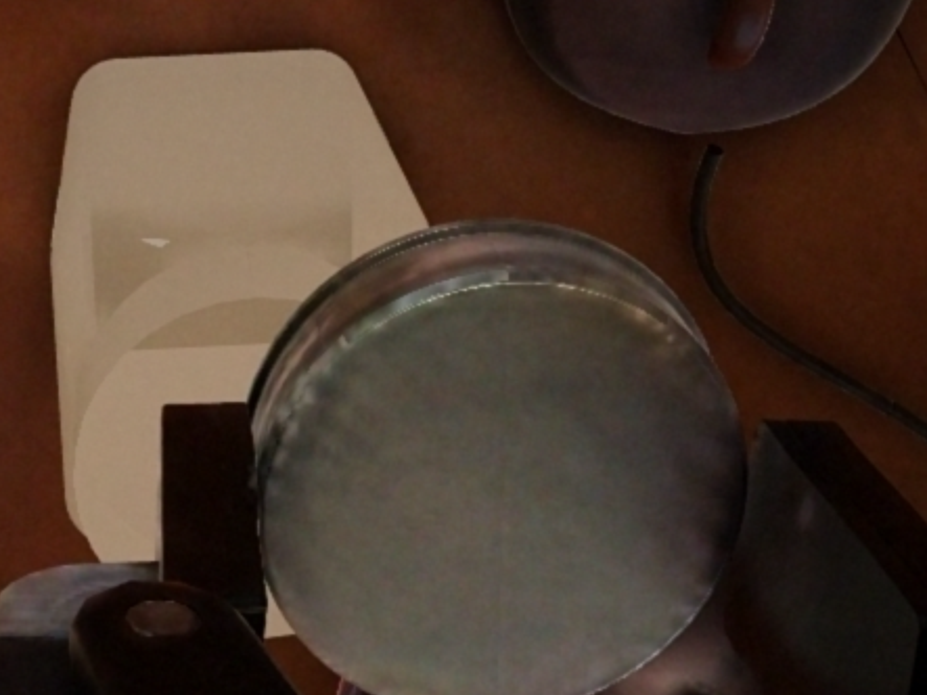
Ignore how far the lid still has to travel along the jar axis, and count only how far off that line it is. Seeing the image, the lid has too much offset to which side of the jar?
The right

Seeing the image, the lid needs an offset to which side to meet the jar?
The left

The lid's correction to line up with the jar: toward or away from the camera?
Away

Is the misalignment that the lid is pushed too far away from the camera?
No

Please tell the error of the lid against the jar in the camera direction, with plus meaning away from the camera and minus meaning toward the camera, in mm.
-5.6 mm
